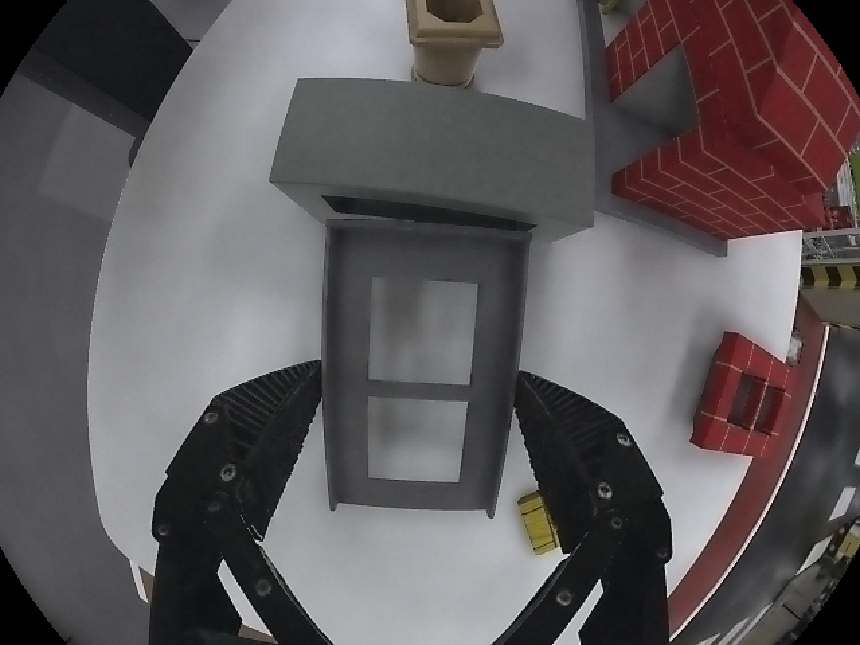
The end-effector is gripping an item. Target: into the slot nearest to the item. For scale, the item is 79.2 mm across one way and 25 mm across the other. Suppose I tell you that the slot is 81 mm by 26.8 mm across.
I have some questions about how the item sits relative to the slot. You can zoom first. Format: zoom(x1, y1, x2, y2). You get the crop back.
zoom(200, 135, 710, 645)
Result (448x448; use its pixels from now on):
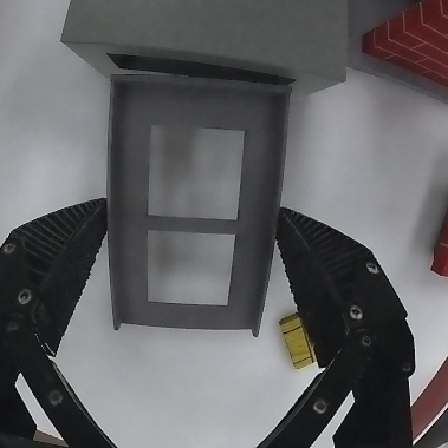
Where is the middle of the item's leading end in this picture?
[201, 81]
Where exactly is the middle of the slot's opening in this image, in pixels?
[200, 70]
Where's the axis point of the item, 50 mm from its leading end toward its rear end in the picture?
[194, 187]
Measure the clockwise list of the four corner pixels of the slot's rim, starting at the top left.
[105, 53], [297, 79], [278, 90], [119, 68]
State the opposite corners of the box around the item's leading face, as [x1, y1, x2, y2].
[110, 74, 292, 91]
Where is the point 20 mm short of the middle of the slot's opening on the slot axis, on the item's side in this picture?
[194, 114]
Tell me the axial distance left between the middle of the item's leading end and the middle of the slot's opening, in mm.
4 mm
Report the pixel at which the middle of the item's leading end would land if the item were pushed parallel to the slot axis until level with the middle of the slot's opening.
[202, 73]
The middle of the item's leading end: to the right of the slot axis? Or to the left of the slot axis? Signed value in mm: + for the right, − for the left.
1
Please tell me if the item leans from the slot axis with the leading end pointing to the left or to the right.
left
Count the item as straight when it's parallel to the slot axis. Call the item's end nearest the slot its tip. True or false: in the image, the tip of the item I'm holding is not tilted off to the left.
False
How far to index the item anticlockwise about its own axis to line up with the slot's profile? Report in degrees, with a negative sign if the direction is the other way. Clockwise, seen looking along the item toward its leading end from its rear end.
-1
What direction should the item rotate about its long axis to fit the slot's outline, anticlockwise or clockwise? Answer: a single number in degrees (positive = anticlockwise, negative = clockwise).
-1
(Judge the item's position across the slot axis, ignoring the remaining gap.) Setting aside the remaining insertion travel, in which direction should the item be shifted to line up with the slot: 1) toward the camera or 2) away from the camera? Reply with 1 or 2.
1
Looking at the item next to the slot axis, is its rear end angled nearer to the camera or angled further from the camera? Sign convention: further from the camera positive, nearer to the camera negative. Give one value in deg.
4
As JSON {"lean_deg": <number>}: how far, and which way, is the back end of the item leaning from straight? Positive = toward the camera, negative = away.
{"lean_deg": -4}
